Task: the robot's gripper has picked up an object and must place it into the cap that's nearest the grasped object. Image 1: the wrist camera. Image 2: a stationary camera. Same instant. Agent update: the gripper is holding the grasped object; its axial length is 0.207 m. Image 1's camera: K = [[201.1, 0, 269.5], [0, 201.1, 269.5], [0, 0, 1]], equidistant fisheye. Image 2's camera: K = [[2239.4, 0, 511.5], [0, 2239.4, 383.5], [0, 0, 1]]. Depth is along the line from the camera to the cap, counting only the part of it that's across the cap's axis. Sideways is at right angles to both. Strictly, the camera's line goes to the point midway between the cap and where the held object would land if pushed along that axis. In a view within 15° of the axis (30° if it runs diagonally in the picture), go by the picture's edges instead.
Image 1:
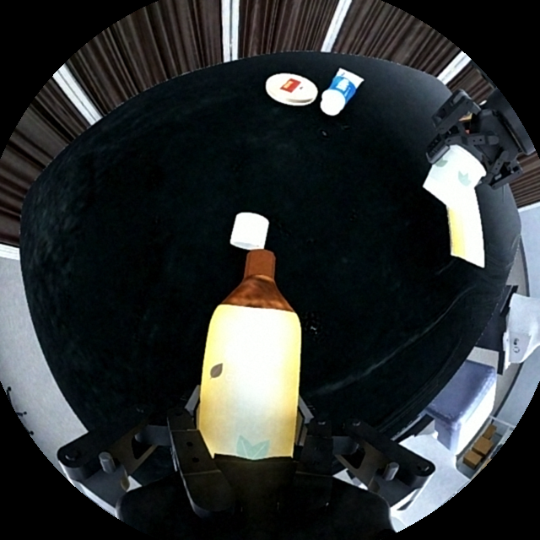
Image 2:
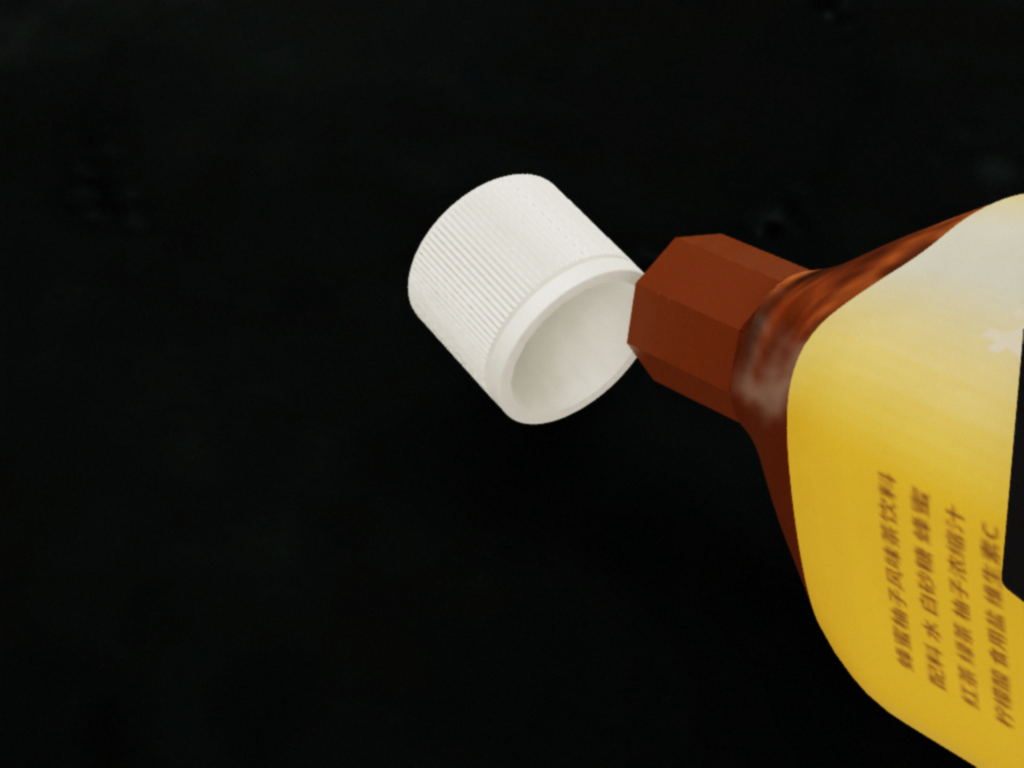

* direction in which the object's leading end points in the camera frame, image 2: [-0.61, -0.32, 0.72]
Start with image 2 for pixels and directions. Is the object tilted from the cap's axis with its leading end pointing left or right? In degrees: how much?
left, 14.1°
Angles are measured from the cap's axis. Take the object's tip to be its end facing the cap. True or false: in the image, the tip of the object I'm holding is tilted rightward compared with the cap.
False
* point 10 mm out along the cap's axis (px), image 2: [620, 391]
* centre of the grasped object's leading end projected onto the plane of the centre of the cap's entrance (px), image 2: [657, 278]
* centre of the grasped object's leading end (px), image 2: [687, 306]
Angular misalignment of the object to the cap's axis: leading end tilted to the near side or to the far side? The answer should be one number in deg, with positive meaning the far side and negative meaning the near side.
15.1
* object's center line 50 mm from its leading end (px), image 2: [943, 422]
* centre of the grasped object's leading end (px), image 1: [261, 255]
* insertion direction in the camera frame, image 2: [-0.58, -0.62, 0.53]
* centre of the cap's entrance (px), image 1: [246, 246]
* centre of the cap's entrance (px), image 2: [579, 348]
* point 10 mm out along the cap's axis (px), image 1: [244, 257]
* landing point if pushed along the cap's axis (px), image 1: [263, 247]
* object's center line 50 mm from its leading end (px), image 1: [255, 316]
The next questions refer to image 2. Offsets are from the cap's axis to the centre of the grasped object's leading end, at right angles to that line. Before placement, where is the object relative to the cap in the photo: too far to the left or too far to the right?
It's too far to the right.
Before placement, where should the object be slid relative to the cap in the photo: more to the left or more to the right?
It should be slid more to the left.
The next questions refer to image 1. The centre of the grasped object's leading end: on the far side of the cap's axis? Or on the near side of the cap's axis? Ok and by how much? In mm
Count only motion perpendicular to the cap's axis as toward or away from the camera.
near side, 7 mm
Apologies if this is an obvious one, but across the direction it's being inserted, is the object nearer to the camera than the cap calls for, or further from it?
nearer
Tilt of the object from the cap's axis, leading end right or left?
left
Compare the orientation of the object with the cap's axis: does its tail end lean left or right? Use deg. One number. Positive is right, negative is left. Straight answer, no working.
3.9
